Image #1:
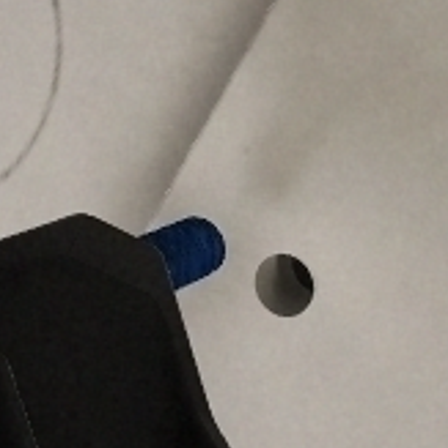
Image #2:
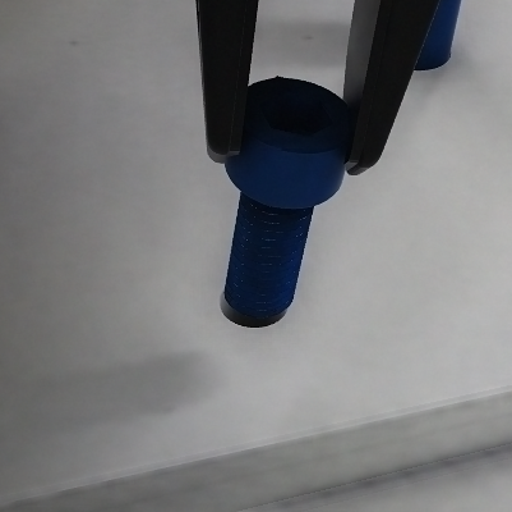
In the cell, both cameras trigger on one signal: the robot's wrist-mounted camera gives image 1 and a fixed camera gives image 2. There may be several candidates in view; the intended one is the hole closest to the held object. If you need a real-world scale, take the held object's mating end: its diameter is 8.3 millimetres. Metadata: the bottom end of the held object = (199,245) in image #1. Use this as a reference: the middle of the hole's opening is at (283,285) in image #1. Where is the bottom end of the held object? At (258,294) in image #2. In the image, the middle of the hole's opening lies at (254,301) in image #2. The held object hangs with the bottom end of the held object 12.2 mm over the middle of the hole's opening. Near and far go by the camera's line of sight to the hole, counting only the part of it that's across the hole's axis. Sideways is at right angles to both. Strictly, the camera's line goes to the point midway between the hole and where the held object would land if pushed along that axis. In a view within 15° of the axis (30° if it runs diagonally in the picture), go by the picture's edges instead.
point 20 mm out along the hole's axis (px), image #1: (221,321)
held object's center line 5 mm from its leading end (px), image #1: (179,254)
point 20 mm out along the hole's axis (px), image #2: (266,189)
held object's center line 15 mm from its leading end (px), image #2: (278,203)
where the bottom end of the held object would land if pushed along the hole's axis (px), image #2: (251,361)
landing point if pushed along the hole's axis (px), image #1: (238,228)

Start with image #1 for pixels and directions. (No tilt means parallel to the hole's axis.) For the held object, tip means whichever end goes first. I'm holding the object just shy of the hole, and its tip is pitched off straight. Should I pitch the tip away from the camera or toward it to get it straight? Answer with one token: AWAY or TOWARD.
AWAY

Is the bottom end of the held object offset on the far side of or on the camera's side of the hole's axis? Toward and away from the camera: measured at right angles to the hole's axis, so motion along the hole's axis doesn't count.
far side

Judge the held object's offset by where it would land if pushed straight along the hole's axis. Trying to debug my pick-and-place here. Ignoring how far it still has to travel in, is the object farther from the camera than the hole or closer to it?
Farther

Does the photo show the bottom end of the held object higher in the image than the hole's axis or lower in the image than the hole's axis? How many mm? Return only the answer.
10 mm higher

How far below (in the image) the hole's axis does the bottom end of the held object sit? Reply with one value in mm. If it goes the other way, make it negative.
-10

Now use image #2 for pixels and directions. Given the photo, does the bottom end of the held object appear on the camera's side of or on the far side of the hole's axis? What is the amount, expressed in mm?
10 mm to the camera's side

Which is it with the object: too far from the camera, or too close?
Too close to the camera, 10 mm.

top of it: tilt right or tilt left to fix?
left

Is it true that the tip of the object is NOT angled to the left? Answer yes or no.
no
